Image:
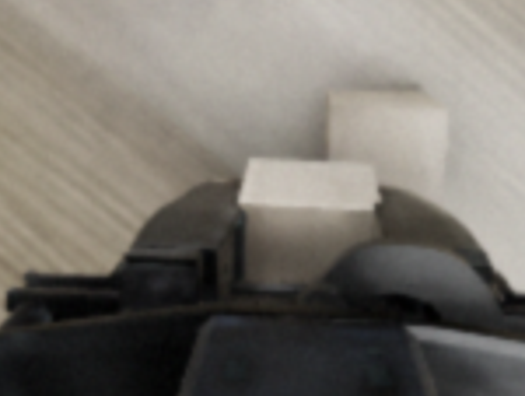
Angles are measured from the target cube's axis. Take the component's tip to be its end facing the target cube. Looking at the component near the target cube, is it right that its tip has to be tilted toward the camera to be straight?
No
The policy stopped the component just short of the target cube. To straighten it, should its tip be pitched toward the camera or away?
Its tip should be pitched away from the camera.
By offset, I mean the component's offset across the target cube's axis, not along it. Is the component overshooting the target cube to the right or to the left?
left
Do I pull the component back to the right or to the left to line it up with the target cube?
right
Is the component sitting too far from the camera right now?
Yes
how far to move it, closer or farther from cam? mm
closer, 6.6 mm
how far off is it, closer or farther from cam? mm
farther, 6.6 mm
